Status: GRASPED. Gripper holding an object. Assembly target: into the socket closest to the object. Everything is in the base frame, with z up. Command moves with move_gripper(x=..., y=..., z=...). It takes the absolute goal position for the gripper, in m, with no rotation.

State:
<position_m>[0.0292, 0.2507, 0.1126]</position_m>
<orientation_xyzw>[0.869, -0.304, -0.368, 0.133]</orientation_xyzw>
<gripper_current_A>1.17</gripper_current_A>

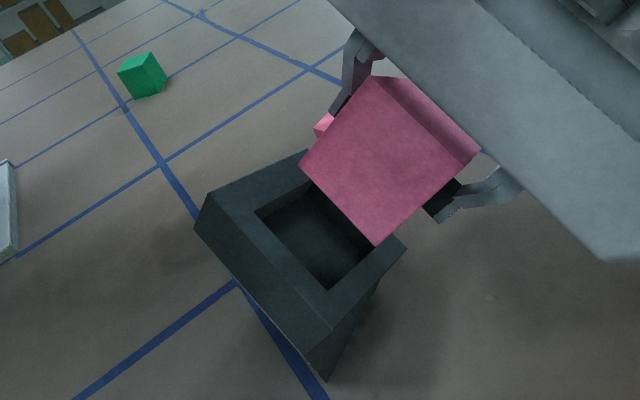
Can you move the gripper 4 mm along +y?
move_gripper(x=0.0292, y=0.2547, z=0.1126)
